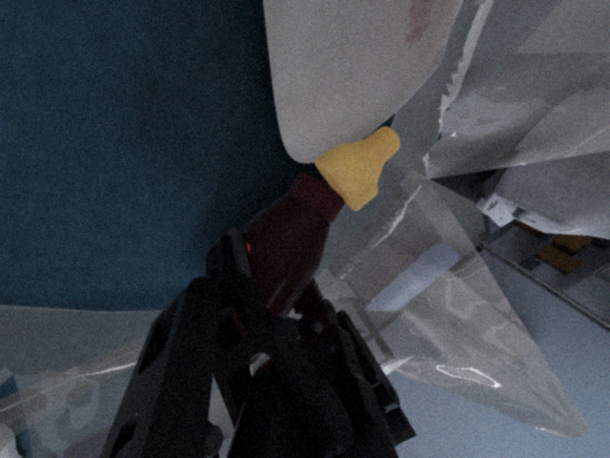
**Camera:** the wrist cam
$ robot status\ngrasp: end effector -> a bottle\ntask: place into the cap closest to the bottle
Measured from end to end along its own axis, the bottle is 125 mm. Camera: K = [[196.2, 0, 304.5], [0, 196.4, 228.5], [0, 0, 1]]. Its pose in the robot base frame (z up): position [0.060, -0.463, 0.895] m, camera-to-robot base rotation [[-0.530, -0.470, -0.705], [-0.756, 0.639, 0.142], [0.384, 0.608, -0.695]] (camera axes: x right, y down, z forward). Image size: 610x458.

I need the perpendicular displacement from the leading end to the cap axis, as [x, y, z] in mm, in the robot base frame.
[1.6, 0.0, 8.1]

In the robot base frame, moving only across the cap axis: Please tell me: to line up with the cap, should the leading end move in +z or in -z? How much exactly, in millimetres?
8.1 mm +z

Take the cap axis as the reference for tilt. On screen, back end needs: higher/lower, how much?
Higher, 15°

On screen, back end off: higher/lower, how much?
Lower, 15°

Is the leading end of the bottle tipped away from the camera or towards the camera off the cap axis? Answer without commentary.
away

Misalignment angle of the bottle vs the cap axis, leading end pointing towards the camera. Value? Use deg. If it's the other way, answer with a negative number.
-9

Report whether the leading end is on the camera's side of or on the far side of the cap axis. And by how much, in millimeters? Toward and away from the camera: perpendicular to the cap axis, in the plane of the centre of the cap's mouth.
Unclear from this view: probably between 1.0 mm to the far side and 24.0 mm to the far side. I'd look again from closer, or from another side.

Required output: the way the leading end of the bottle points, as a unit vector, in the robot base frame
[0.10, -0.95, -0.28]

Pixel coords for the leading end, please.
[322, 188]

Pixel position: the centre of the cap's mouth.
[334, 186]

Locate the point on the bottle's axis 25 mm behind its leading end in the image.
[301, 219]

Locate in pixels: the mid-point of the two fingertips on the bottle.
[265, 257]

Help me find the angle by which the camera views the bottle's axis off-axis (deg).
78

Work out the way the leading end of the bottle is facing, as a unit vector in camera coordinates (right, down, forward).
[0.56, -0.83, -0.01]

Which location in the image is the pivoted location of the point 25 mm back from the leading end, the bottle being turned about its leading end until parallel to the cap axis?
[294, 212]

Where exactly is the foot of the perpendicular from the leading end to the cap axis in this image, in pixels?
[326, 193]

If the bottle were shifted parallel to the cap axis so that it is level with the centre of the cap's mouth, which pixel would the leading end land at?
[329, 182]
